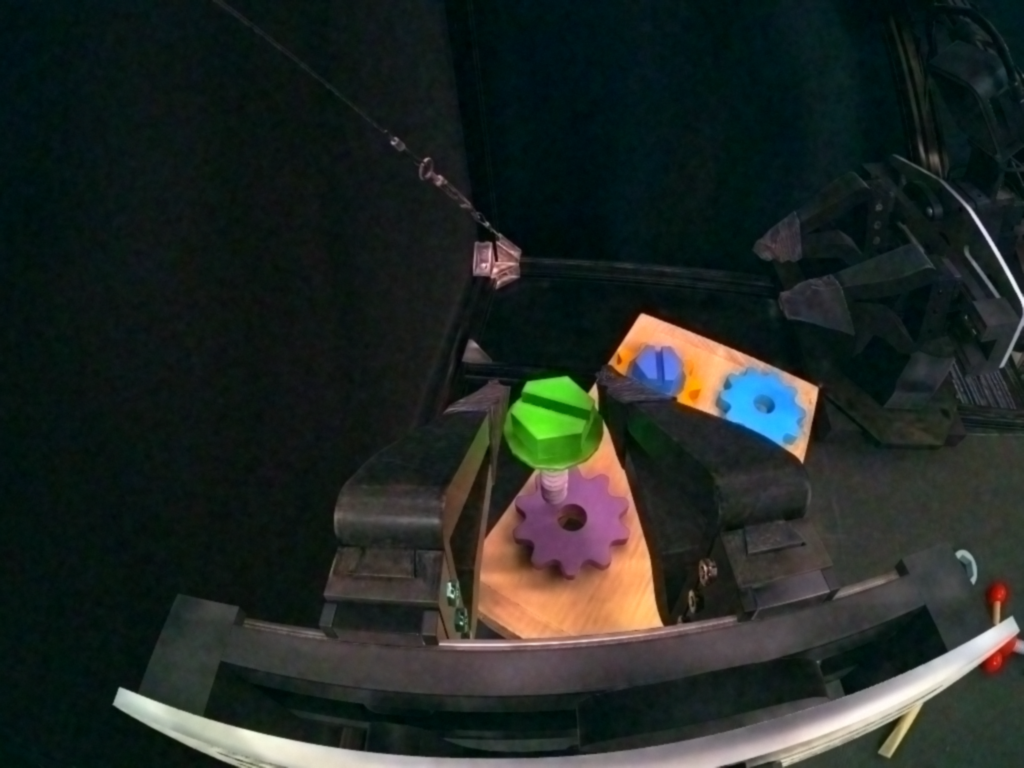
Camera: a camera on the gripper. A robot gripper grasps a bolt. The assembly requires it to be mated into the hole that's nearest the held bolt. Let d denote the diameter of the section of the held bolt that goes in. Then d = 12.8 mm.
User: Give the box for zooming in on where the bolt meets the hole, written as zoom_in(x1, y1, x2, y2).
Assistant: zoom_in(480, 420, 610, 550)
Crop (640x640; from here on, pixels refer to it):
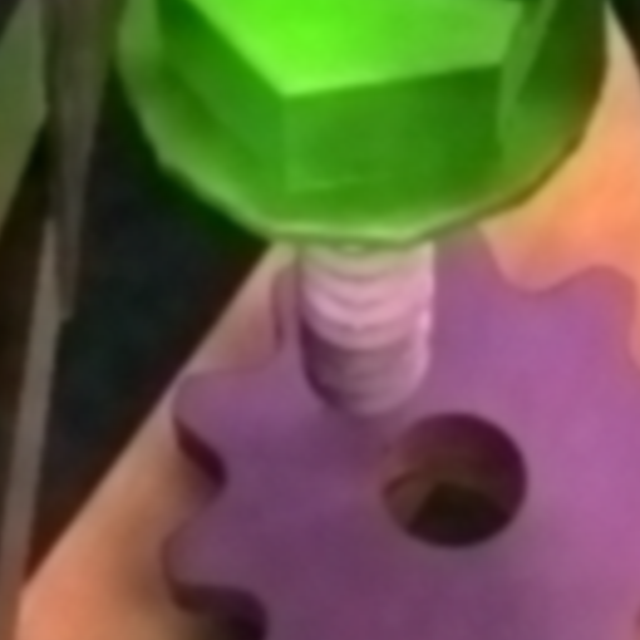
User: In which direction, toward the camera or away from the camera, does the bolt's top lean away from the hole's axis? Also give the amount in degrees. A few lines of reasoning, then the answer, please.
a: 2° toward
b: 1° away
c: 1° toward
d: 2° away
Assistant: If it were straight, the bolt would be seen about 25° from end-on
It's seen about 27° from end-on
Its top leans 27 - 25 = 2° away from the camera, so its leading end points toward the camera
Answer: d
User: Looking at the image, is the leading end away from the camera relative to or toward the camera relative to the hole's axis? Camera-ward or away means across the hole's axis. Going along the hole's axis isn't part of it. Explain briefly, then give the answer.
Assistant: Leading end at [365, 361], hole at [453, 478]
Gap along the axis ≈ 14.8 mm
Pushed straight in, it lands at [365, 430]
Its miss has a component of 46.1 px away from the camera
Scale that way ≈ 9.98 px/mm
Offset = 46.1 / 9.98 = 4.6 mm
Answer: away
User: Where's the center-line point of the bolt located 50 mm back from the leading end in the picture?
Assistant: [362, 23]
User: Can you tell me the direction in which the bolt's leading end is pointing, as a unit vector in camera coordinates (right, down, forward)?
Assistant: [0.08, 0.65, 0.75]
